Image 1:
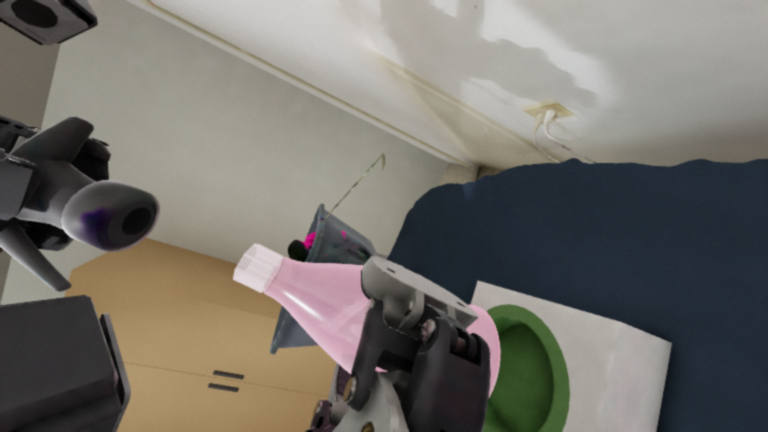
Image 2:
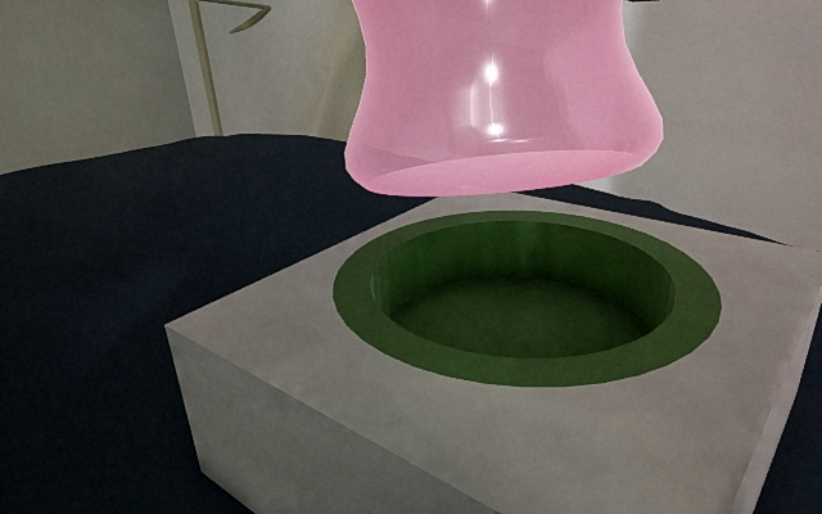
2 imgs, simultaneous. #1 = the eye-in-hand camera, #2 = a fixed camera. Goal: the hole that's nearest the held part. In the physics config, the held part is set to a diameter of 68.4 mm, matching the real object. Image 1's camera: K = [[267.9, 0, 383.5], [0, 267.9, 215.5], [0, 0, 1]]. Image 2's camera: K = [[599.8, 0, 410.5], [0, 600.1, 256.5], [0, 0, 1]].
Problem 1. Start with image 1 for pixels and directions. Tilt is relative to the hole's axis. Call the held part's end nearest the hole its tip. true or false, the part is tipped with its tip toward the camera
true

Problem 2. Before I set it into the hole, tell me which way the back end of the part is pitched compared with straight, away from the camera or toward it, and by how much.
Away from the camera by 7°

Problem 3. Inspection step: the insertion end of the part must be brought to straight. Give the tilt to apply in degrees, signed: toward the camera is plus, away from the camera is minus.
-7°

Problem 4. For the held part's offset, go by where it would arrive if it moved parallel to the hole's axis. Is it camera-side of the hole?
No.

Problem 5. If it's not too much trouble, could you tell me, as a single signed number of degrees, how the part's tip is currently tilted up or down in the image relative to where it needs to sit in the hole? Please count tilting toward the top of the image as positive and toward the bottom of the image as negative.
-7°

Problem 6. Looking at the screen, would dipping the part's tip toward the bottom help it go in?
No

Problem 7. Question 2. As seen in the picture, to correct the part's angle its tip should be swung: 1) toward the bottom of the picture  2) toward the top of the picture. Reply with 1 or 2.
2
